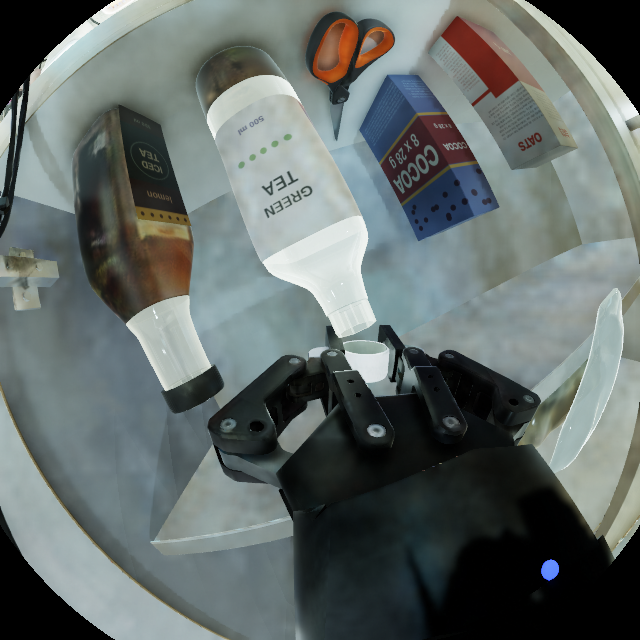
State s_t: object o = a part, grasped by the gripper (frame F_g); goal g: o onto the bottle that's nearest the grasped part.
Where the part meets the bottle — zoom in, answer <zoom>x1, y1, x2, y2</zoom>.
<zoom>300, 300, 400, 400</zoom>
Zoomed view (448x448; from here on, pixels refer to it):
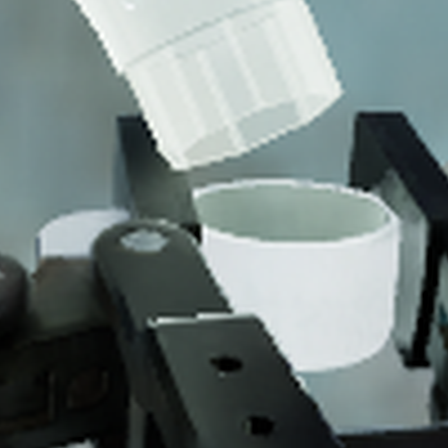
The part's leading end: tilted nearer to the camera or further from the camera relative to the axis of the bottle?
nearer
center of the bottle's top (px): (252, 128)
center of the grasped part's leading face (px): (286, 211)
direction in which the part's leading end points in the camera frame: [0.00, -0.98, -0.19]
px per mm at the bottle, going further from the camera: 1.4
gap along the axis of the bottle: 12.0 mm
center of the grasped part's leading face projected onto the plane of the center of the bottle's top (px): (252, 128)
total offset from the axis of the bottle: 0.1 mm
